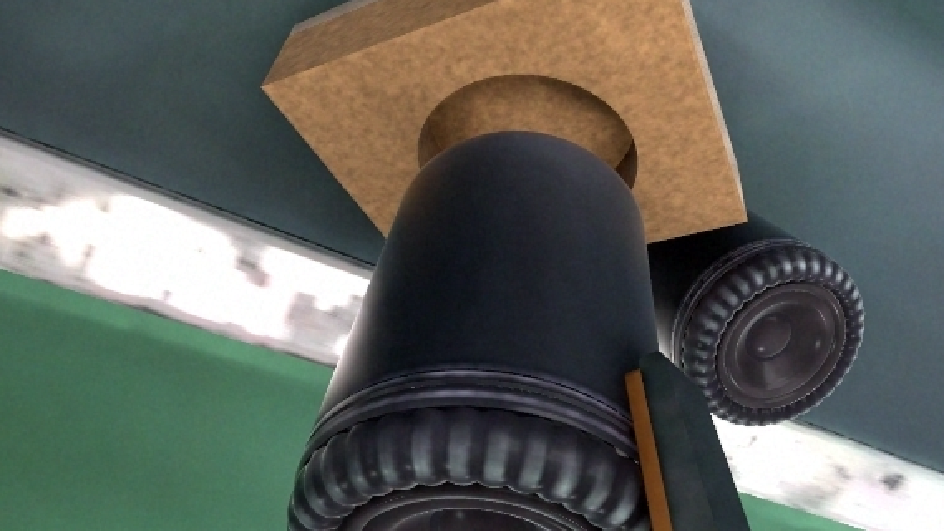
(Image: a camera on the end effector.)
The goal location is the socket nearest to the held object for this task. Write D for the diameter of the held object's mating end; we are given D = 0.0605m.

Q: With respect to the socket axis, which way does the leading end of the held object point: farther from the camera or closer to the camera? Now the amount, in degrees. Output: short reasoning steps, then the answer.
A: If it were straight, the held object would be seen about 48° from end-on
It's seen about 37° from end-on
Its back end leans 48 - 37 = 11° closer to the camera, so its leading end points farther from the camera
=> Farther, 11°

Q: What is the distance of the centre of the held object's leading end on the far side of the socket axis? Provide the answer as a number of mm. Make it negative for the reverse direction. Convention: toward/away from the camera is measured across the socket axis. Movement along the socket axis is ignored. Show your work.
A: Leading end at [521, 231], socket at [526, 166]
Gap along the axis ≈ 28.7 mm
Pushed straight in, it lands at [529, 154]
Its miss has a component of 12.1 px closer to the camera
Scale that way ≈ 2.69 px/mm
Offset = 12.1 / 2.69 = 4.5 mm
=> -4.5

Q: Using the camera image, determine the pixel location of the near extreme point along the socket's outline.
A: [536, 74]

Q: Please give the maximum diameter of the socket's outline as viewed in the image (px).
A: 221 px

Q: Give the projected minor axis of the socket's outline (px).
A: 164 px

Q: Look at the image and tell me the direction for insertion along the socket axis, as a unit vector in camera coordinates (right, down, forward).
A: [0.08, -0.74, 0.67]

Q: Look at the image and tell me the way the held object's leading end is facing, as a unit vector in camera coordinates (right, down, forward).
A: [0.08, -0.60, 0.80]
